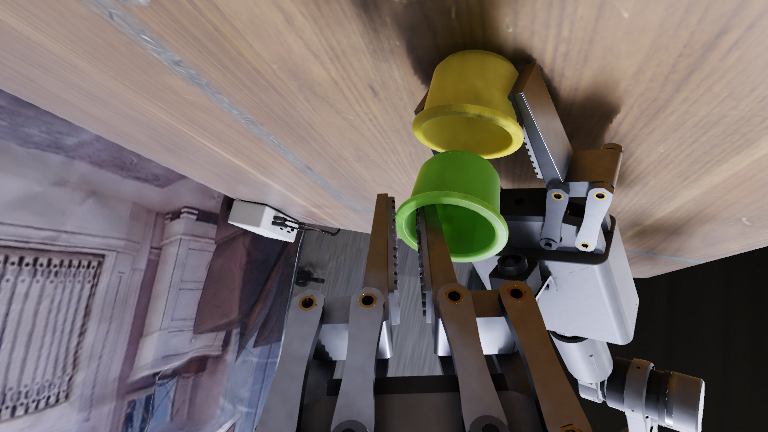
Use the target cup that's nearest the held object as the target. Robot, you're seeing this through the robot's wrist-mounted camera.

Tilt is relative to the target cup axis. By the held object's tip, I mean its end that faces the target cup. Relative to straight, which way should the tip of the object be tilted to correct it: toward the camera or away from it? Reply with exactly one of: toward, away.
toward

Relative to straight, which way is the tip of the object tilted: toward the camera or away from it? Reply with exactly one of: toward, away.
away

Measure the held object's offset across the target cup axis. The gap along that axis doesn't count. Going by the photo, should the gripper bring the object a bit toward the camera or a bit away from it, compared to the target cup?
A bit toward the camera, 1.8 mm.
